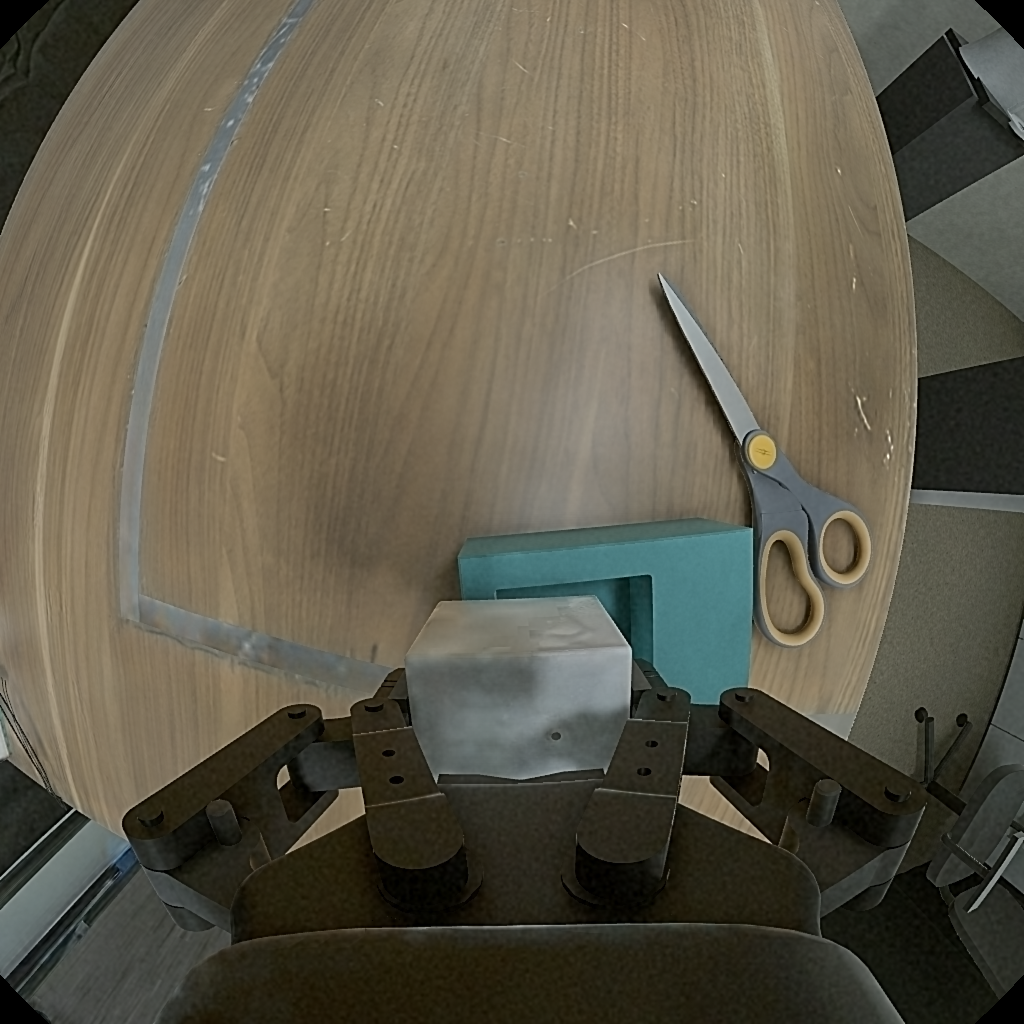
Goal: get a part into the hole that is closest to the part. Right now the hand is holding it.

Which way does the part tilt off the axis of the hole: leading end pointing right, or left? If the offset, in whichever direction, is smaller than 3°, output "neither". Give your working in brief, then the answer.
Leading end at (520, 671)
50 mm back along its center line: (521, 745)
If it were straight, that would be at (529, 745)
The difference has a component of 7.5 px left
At about 3.93 px/mm, that's 7.5 / 3.93 = 1.9 mm
Its back end leans asin(1.9 / 50) = 2° that way, so its leading end points right
=> neither
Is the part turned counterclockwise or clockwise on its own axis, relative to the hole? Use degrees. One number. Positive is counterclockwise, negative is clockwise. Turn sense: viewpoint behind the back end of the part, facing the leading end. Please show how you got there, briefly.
Across its leading end, its midline runs from (444, 672) to (596, 666)
Matched to the hole, that would run from (444, 675) to (596, 664)
So it's rolled about 2° clockwise
=> -2
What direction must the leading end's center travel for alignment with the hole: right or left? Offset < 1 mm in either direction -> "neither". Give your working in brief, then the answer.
Leading end at (520, 671), hole at (578, 657)
Gap along the axis ≈ 7.4 mm
Pushed straight in, it lands at (519, 663)
Its miss has a component of 59.0 px left
Scale that way ≈ 2.73 px/mm
Offset = 59.0 / 2.73 = 21.6 mm
=> right
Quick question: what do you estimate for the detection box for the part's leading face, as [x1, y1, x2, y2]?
[438, 593, 596, 737]
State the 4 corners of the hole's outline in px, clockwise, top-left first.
(493, 589), (652, 573), (652, 713), (507, 731)
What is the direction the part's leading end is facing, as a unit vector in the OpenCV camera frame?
[0.01, -0.07, 1.00]
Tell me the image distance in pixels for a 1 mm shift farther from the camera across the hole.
2.5
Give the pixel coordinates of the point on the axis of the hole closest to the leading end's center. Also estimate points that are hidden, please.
(582, 664)
